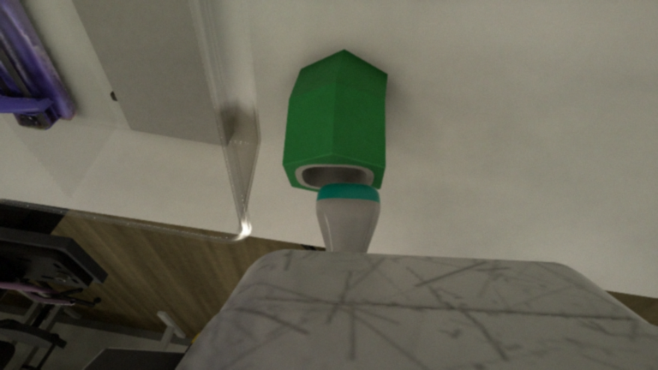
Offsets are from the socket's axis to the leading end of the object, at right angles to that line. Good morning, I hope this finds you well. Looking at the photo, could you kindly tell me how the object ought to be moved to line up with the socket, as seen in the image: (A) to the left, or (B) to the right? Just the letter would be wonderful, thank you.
A
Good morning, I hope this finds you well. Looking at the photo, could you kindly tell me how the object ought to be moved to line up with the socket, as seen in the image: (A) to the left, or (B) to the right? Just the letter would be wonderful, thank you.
A
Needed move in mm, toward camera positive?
-2 mm
